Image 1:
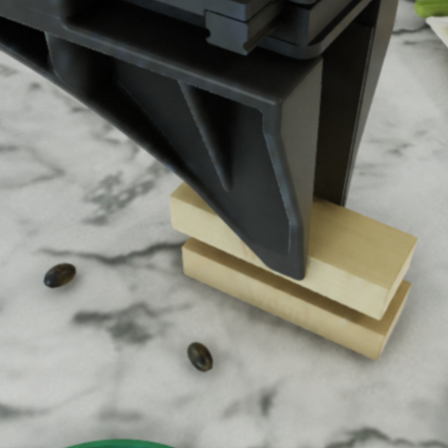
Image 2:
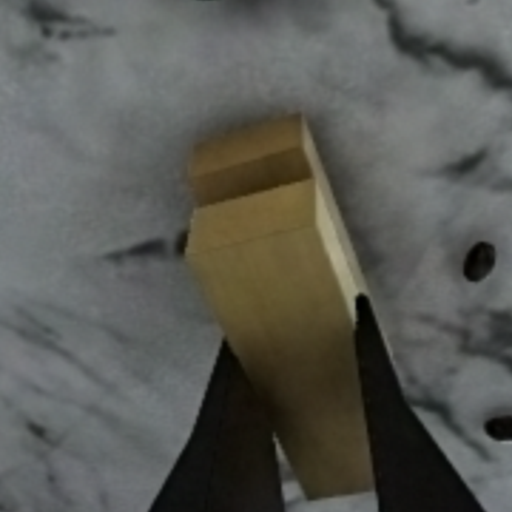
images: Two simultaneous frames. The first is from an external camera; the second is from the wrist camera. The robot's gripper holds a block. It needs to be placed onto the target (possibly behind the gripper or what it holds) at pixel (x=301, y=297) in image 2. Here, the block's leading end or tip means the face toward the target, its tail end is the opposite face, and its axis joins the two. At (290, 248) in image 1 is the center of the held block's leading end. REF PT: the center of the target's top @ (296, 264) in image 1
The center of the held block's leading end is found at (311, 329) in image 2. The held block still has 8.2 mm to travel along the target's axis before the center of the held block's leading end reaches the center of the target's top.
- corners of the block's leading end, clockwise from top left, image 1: (212, 184), (408, 267), (380, 321), (171, 228)
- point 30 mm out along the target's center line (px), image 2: (303, 401)
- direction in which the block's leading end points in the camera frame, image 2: [0.07, -0.54, 0.84]
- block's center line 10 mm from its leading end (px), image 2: (311, 363)
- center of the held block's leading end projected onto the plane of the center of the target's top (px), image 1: (288, 264)
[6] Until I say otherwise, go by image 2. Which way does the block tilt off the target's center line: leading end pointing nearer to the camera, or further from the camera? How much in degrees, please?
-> 0 degrees
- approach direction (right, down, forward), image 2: [0.05, -0.53, 0.84]
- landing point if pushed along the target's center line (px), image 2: (310, 304)
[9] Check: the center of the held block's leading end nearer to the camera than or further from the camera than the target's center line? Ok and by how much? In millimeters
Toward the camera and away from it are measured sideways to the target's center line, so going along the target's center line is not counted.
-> 2 mm further
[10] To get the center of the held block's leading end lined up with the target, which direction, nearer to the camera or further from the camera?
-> nearer
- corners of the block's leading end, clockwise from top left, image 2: (193, 208), (315, 176), (409, 431), (307, 449)
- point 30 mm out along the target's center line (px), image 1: (303, 200)
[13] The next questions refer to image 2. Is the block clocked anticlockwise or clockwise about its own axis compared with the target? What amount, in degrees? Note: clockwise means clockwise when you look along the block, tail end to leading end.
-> 1 degree clockwise
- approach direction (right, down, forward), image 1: [-0.10, 0.64, 0.76]
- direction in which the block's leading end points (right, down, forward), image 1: [-0.11, 0.65, 0.75]
